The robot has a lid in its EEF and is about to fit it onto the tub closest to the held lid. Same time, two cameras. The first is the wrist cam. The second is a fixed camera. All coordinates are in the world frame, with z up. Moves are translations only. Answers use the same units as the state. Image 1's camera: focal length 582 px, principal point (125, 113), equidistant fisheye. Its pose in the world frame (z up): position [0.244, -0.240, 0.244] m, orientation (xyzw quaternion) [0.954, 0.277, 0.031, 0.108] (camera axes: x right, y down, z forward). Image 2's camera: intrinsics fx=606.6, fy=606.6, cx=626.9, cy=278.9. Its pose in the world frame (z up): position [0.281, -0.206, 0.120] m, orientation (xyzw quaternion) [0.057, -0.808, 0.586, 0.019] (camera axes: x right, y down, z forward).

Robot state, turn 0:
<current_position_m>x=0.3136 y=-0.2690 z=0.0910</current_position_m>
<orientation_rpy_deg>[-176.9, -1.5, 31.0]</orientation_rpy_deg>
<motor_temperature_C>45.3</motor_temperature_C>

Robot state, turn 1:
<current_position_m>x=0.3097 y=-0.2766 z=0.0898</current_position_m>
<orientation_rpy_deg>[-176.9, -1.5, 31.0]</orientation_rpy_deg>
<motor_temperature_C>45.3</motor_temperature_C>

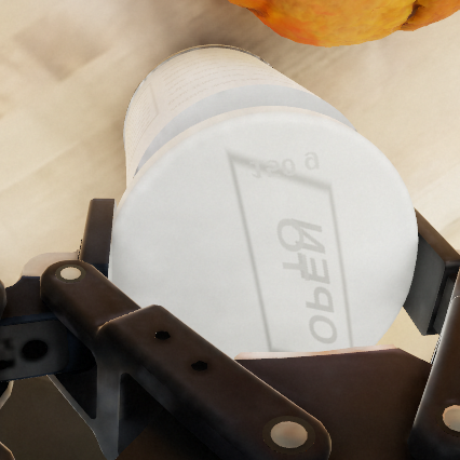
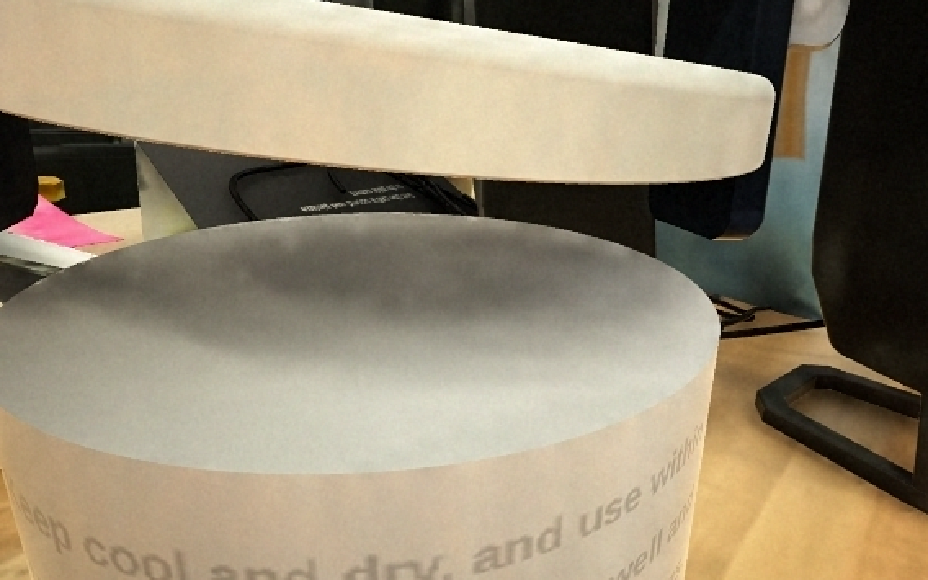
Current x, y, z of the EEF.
x=0.3097 y=-0.2766 z=0.0898
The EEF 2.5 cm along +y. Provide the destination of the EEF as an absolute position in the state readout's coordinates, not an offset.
x=0.3097 y=-0.2516 z=0.0898
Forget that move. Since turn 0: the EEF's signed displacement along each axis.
x=-0.0039 y=-0.0076 z=-0.0012
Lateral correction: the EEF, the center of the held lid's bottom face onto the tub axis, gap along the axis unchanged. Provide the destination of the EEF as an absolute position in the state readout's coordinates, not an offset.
x=0.3091 y=-0.2715 z=0.0898
